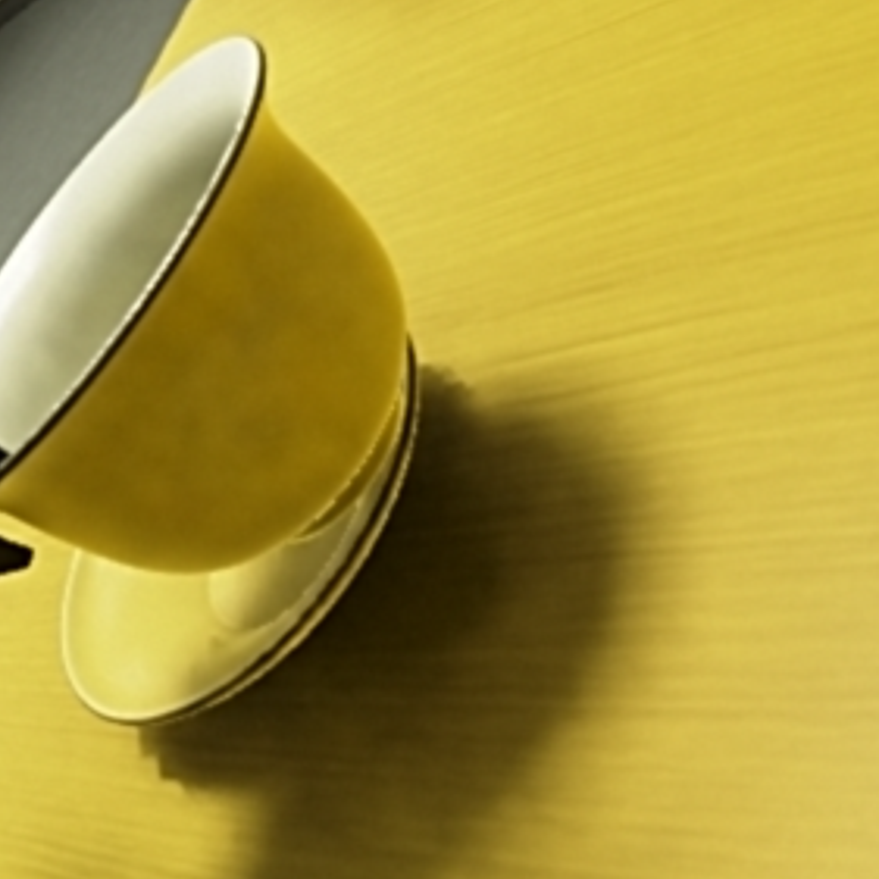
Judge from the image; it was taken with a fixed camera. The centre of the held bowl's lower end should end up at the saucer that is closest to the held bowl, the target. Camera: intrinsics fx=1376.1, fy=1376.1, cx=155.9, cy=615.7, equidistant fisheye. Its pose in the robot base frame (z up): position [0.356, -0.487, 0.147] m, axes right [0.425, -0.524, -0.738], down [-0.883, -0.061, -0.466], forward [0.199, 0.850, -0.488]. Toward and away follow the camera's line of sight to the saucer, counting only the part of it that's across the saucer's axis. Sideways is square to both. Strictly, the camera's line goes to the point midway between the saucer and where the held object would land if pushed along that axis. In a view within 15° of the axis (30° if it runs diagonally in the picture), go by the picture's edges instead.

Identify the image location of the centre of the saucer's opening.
(220, 494)
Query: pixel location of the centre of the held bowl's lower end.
(334, 458)
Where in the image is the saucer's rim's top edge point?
(362, 301)
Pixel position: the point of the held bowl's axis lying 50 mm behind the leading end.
(96, 292)
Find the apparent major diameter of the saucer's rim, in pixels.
479 px
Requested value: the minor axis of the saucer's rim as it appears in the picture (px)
235 px
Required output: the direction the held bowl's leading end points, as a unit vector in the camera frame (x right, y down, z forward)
[0.79, 0.47, 0.39]
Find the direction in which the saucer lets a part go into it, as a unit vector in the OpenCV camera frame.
[0.74, 0.47, 0.49]
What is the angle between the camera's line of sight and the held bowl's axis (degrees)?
64 deg
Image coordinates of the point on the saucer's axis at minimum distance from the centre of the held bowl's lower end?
(204, 483)
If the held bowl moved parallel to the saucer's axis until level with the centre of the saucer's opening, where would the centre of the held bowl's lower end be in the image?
(350, 470)
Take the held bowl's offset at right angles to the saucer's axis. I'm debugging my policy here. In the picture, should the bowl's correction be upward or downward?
Downward
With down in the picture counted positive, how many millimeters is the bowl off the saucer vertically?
-17.5 mm
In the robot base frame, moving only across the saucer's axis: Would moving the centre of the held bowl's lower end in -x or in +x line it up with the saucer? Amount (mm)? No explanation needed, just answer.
-x, 4.2 mm
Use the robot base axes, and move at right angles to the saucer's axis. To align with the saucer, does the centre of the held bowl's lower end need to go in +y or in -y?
+y
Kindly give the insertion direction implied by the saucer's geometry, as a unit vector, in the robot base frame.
[0.00, 0.00, -1.00]
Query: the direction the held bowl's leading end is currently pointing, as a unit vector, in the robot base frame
[-0.01, -0.11, -0.99]
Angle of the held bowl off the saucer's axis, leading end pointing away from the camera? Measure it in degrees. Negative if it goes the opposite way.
-6
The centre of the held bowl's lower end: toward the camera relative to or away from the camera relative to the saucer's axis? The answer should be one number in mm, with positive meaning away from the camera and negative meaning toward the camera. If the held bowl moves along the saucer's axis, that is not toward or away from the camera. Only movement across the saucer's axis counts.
-32.3
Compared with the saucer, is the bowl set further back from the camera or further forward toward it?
Further forward
